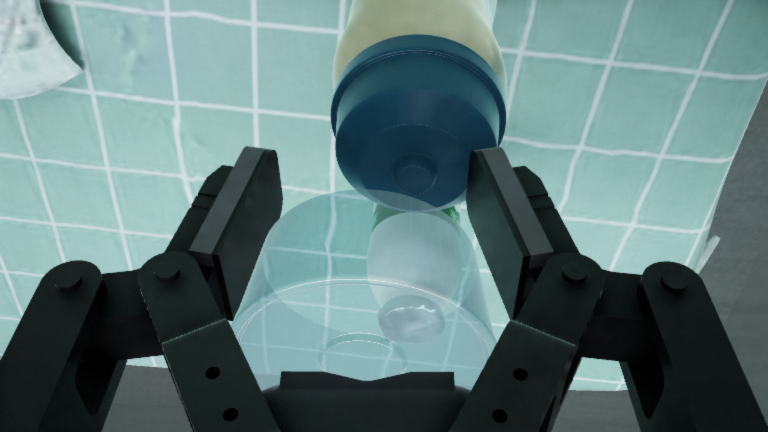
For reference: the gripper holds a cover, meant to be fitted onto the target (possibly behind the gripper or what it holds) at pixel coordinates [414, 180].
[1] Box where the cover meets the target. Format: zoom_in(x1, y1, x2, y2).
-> zoom_in(190, 72, 550, 432)
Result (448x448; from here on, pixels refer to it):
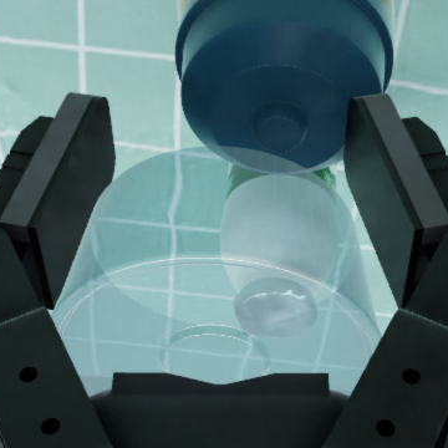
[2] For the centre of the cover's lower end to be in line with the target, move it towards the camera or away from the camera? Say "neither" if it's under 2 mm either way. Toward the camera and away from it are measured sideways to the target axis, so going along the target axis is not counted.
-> Away
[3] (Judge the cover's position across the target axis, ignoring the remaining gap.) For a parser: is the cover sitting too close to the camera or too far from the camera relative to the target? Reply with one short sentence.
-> It is too close to the camera.
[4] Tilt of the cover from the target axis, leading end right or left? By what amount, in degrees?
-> Left, 1°
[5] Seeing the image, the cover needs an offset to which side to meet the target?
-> The right
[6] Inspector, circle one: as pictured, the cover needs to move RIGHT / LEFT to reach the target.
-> Right
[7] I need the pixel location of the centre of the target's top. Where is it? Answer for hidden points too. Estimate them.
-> [279, 135]
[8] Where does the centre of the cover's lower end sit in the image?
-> [223, 244]
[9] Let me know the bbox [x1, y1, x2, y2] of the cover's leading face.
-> [88, 145, 357, 326]
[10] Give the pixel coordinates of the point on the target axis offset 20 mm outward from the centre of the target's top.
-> [275, 206]
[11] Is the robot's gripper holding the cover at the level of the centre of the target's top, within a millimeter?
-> No
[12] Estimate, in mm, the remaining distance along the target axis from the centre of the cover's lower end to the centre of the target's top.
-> 33.2 mm
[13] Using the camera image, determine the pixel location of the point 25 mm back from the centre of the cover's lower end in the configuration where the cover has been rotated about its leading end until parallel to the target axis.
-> [211, 362]
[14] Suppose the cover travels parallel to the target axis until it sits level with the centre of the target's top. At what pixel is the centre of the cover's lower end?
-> [235, 121]
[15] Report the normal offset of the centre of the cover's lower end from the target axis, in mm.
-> 9.5 mm
